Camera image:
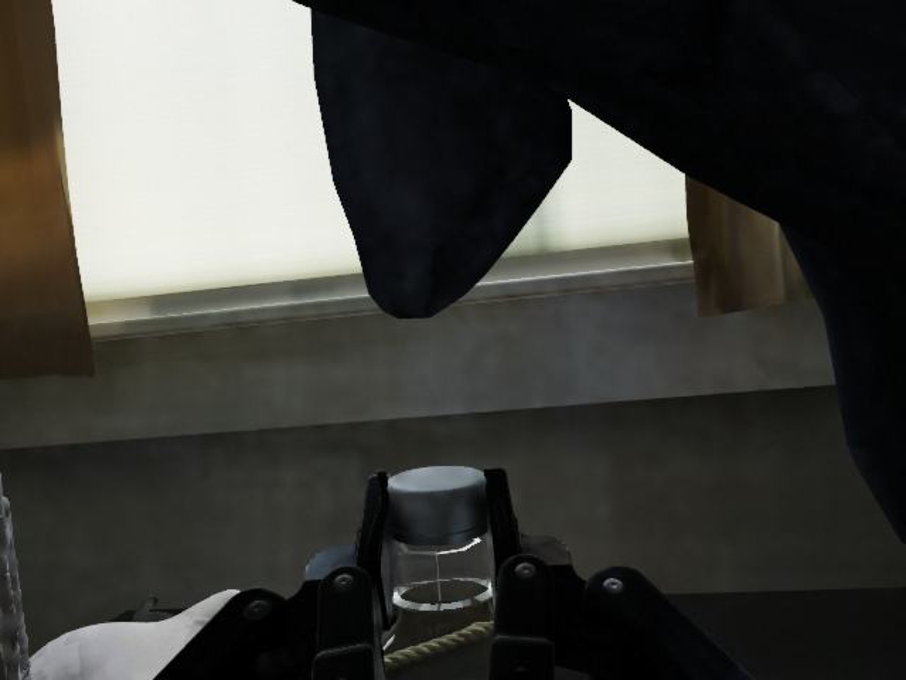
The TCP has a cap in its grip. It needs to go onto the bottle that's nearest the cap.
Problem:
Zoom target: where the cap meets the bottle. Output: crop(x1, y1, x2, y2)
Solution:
crop(370, 460, 520, 610)
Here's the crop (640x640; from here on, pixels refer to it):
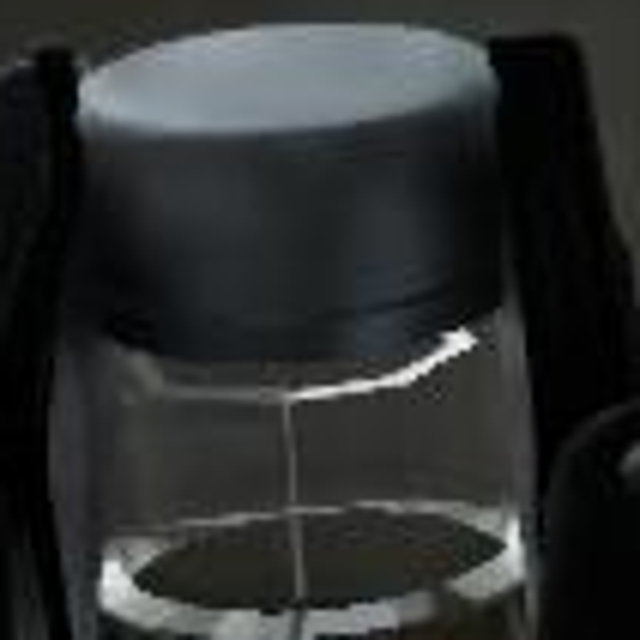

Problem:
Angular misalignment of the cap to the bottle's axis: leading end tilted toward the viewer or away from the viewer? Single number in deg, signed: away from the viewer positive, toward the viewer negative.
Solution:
+4

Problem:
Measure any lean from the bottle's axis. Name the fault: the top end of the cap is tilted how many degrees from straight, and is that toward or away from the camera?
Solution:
4 degrees toward the camera

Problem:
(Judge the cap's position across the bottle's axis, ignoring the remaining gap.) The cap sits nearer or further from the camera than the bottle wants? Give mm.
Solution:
Nearer, 3 mm.

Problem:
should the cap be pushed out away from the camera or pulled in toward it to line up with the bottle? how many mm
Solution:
pushed out away from the camera, 3 mm
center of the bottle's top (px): [300, 349]
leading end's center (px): [299, 287]
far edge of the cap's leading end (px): [294, 218]
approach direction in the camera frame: [0.08, 1.00, -0.01]
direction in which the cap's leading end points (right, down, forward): [0.06, 1.00, 0.07]
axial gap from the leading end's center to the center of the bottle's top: 5 mm
